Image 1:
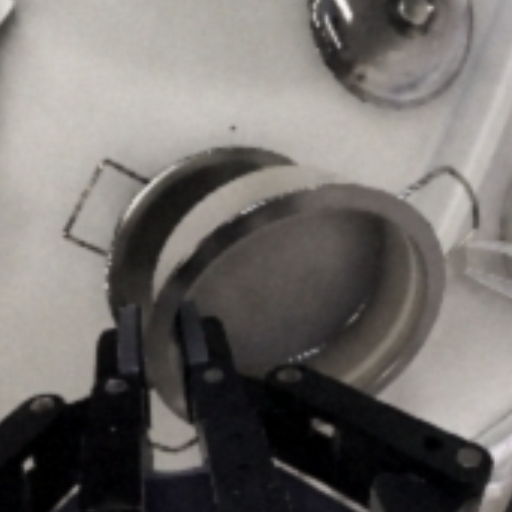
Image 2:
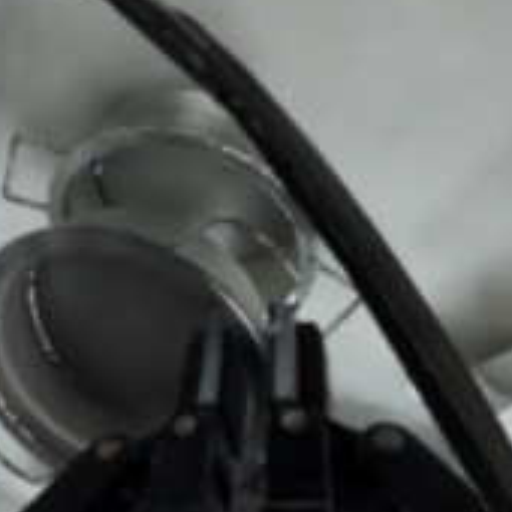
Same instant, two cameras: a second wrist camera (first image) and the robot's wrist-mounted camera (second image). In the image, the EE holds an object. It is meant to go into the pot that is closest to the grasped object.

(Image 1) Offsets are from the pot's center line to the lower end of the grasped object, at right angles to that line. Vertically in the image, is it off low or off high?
High
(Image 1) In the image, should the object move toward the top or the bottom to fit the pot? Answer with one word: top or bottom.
bottom
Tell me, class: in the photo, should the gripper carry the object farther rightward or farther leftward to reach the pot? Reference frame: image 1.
It should carry it farther leftward.
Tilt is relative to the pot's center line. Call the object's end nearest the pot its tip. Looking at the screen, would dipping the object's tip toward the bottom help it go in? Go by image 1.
Yes
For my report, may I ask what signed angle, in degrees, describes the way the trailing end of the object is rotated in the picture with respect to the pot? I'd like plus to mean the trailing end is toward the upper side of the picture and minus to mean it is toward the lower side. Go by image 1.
-17°
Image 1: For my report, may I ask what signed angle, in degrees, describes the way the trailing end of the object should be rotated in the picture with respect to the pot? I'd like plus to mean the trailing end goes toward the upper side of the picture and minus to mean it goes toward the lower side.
+17°
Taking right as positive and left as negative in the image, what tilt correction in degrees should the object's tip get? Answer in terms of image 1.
-2°
